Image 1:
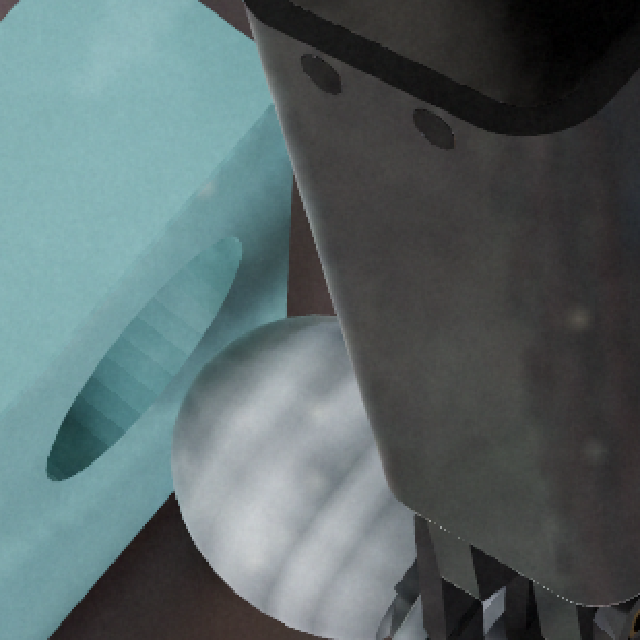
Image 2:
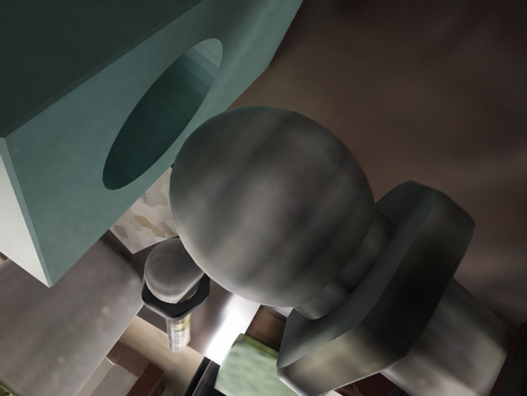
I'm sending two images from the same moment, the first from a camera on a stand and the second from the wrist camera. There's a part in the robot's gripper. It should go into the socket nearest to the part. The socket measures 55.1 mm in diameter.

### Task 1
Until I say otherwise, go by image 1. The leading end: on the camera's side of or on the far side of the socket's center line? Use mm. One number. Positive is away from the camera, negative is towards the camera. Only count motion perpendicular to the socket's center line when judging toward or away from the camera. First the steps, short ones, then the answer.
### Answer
Image 1: leading end at (204, 372), socket at (145, 360)
Image 2: leading end at (190, 138), socket at (167, 118)
Let g be the gap along the axis, d the offset away from image 1's camera, and s the offset downward in image 1
s ≈ -4.9 mm
In image 1 it looks 9.6 mm out along the axis: 0.97 g + 0.22 d = 9.6
In image 2 it looks 0.6 mm across the axis (down is positive): -0.93 d + 0.36 s = 0.6
Solving: g = 10.5 mm, d = -2.5 mm
Final answer: -2.5
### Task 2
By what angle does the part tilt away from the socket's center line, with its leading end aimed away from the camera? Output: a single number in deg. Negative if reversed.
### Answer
+2
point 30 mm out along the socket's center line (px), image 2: (245, 178)
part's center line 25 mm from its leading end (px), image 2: (256, 193)
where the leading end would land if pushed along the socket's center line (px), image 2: (161, 116)
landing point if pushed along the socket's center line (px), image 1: (159, 337)
